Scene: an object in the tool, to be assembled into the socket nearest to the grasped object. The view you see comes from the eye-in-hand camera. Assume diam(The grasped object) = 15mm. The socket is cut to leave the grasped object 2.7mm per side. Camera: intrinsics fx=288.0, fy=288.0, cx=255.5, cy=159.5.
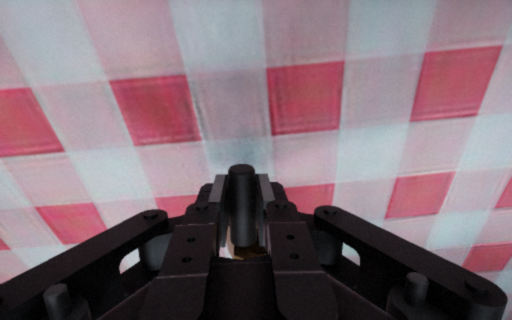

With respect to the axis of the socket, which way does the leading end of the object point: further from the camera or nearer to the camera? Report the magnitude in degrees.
Nearer, 14°
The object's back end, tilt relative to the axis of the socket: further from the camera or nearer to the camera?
Further
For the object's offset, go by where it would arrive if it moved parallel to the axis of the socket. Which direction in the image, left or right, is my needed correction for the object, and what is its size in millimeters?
Right, 10.0 mm
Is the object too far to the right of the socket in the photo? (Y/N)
N
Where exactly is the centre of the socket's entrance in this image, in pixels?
(261, 239)
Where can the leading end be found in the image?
(243, 238)
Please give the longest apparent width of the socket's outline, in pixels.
36 px
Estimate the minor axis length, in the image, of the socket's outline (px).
29 px
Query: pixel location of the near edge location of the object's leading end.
(245, 246)
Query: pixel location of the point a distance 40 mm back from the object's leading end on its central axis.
(241, 172)
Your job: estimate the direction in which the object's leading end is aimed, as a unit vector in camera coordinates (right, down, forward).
[0.01, 0.94, 0.34]
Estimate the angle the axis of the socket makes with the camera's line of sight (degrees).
40°
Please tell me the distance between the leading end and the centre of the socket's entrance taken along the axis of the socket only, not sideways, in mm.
2.5 mm
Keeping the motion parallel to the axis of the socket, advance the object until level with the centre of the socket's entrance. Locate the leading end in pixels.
(244, 241)
